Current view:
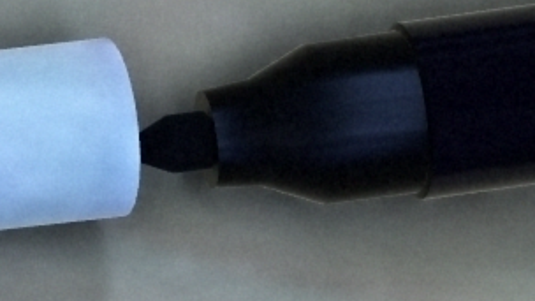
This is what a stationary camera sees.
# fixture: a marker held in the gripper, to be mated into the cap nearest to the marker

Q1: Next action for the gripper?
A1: Swing the marker's tail end 4° away from the camera, pivoting on its leading end. Then push it straight in.
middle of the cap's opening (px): (114, 127)
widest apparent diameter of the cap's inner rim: 174 px
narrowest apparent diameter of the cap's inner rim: 45 px
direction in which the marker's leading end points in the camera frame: [-0.95, 0.13, -0.27]
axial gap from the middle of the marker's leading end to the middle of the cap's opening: 1.4 mm
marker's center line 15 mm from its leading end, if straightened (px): (306, 129)
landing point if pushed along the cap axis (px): (113, 151)
